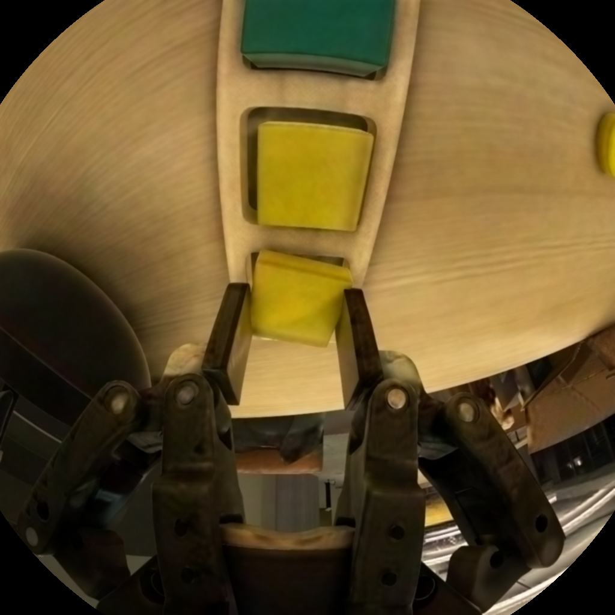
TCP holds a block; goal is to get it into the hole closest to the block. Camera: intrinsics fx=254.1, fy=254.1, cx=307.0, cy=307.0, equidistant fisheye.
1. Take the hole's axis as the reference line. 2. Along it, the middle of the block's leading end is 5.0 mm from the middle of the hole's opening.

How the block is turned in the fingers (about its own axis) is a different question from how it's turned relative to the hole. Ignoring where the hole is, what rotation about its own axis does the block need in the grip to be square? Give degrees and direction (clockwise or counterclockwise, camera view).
11° counterclockwise

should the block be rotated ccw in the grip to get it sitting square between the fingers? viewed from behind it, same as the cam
yes

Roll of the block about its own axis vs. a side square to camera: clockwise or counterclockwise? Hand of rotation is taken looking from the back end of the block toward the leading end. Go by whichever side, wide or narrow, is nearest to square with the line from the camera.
Clockwise

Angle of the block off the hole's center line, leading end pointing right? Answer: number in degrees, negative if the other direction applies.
+1

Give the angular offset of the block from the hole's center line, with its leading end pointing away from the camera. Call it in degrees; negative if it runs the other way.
+7

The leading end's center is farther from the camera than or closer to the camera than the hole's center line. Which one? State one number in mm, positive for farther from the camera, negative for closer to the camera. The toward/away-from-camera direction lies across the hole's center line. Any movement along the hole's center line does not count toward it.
-5

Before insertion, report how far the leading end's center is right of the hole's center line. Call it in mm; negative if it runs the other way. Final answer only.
0

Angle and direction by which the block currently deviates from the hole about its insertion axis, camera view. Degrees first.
9° clockwise
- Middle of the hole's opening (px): (295, 294)
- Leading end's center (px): (296, 294)
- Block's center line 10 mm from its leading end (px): (295, 309)
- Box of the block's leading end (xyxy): [249, 247, 349, 331]
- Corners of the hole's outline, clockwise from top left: (244, 252), (351, 258), (335, 328), (251, 324)
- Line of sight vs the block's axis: 34 degrees
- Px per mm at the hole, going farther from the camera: 1.8
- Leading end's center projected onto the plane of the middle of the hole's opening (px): (296, 285)
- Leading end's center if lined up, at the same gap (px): (295, 303)
